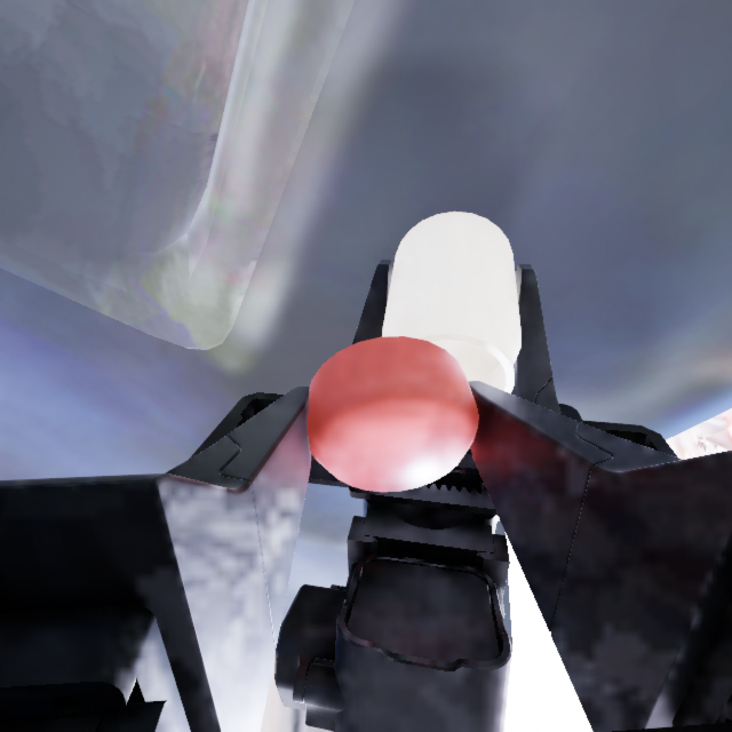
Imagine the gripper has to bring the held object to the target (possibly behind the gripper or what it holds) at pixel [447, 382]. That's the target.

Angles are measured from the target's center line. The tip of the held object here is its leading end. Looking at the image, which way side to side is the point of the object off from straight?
Left
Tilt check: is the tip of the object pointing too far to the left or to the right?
left
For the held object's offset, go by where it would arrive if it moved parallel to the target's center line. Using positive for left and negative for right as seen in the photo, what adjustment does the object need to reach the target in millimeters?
-15 mm
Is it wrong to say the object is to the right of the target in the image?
Yes
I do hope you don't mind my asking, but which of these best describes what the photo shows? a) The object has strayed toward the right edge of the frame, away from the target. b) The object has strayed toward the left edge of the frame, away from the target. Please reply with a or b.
b
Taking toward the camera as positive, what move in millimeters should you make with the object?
2 mm
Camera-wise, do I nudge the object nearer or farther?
nearer
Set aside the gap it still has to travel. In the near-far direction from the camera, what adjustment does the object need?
Move it nearer the camera.
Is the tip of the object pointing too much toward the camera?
No
